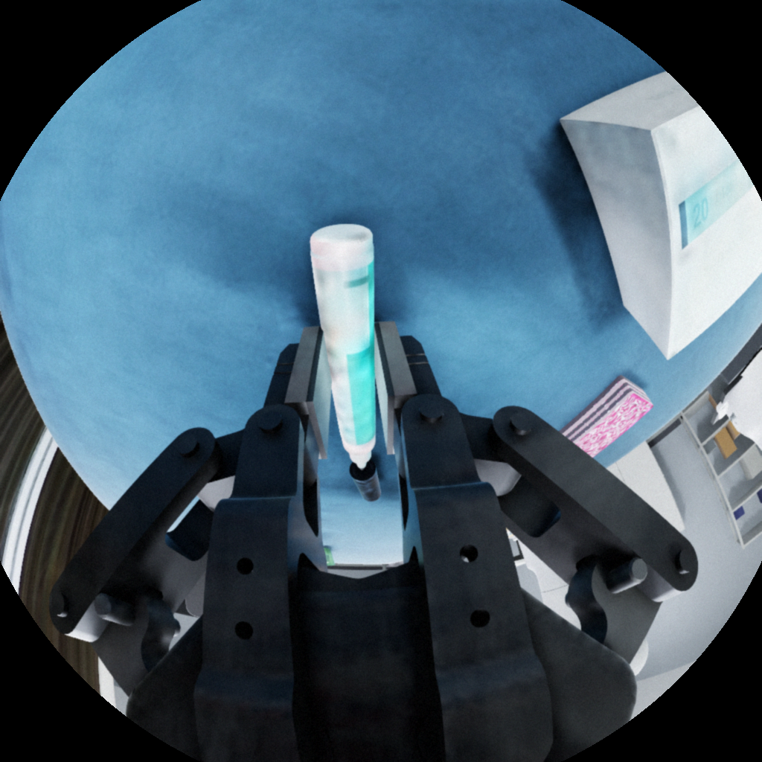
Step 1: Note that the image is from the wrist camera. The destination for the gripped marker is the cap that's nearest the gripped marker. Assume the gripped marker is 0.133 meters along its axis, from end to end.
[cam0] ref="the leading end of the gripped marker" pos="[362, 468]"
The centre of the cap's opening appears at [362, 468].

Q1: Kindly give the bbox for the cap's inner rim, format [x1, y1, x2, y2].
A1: [352, 459, 372, 477]
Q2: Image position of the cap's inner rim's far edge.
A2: [359, 460]
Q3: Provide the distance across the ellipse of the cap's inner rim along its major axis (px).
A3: 20 px
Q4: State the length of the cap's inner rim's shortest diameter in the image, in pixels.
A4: 18 px
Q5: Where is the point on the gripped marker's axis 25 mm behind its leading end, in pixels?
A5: [359, 448]
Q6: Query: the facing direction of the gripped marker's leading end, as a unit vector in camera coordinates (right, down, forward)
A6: [-0.01, 0.68, 0.74]
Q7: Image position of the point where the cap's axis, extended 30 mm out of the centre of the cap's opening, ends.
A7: [353, 443]
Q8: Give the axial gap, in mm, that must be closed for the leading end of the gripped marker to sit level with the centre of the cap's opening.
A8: 4.6 mm
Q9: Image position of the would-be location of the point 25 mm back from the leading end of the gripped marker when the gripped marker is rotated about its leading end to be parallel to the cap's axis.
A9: [354, 447]
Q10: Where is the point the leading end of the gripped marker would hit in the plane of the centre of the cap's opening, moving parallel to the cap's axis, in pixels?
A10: [363, 471]
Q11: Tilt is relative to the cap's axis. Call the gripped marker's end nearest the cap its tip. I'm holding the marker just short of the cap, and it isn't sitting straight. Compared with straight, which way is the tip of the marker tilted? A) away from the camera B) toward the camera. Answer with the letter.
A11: A
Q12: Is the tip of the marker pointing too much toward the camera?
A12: No
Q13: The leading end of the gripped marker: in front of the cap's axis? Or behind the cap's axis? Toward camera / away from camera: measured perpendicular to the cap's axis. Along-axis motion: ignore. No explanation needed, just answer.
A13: In front
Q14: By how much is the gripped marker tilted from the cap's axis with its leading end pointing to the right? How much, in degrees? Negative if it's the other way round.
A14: -6
